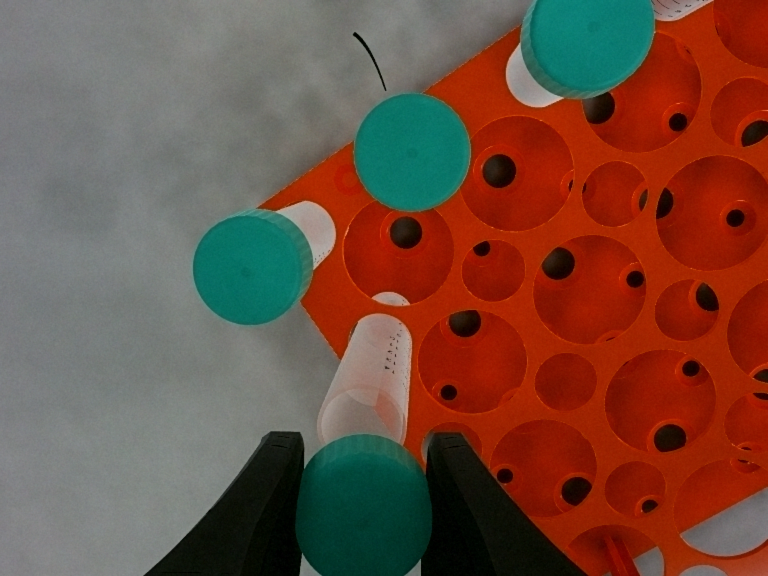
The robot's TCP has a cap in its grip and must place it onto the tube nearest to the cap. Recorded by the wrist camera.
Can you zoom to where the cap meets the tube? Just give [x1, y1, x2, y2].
[160, 256, 480, 576]
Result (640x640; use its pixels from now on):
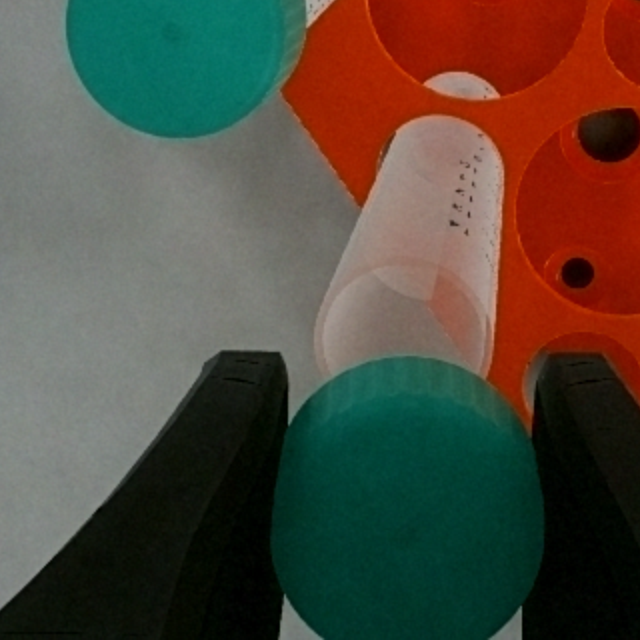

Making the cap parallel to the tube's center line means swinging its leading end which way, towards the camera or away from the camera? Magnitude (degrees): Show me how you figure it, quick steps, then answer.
If it were straight, the cap would be seen about 28° from end-on
It's seen about 19° from end-on
Its tail end leans 28 - 19 = 9° towards the camera, so its leading end points away from the camera
Answer: 9 degrees towards

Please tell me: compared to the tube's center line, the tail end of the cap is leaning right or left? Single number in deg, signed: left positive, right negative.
-5

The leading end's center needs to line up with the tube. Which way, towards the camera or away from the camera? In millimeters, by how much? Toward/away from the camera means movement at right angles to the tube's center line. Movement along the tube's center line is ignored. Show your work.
Leading end at [406, 485], tube at [403, 343]
Gap along the axis ≈ 20.1 mm
Pushed straight on, it lands at [428, 384]
Its miss has a component of 33.3 px away from the camera
Scale that way ≈ 10.06 px/mm
Offset = 33.3 / 10.06 = 3.3 mm
Answer: 3.3 mm towards

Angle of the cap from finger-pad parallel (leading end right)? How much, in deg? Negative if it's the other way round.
0
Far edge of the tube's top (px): [382, 425]
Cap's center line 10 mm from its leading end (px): [408, 532]
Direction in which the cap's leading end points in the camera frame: [-0.04, -0.04, 1.00]
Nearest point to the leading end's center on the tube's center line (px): [376, 438]
